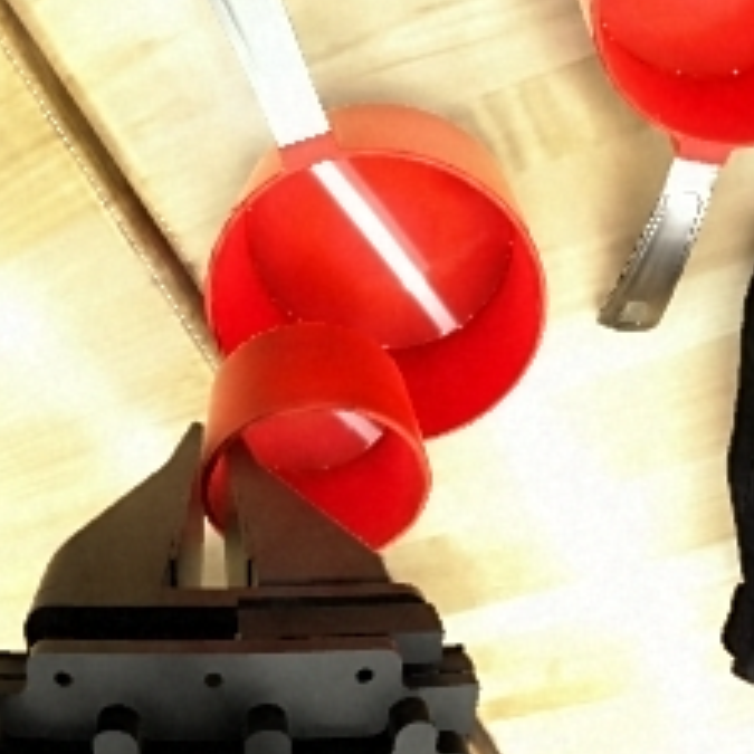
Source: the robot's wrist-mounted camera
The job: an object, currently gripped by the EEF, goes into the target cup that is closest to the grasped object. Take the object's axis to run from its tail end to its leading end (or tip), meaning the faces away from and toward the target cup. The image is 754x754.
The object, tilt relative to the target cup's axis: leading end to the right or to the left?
Left
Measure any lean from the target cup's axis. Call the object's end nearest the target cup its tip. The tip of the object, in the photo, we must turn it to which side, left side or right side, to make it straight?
right
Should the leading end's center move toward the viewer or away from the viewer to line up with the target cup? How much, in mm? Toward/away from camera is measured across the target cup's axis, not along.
23 mm toward
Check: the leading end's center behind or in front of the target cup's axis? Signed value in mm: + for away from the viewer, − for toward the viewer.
+23
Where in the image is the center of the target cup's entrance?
(375,314)
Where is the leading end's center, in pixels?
(306,400)
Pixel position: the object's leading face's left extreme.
(210,399)
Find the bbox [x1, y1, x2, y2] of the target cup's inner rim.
[213, 157, 540, 440]
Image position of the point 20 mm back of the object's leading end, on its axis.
(311,451)
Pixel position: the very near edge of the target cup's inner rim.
(395,157)
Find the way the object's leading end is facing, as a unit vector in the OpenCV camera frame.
[-0.03, -0.65, 0.76]
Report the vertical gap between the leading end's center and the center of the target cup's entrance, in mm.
9
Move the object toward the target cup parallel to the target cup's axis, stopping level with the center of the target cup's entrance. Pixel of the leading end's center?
(310,380)
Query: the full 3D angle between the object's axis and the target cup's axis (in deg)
10
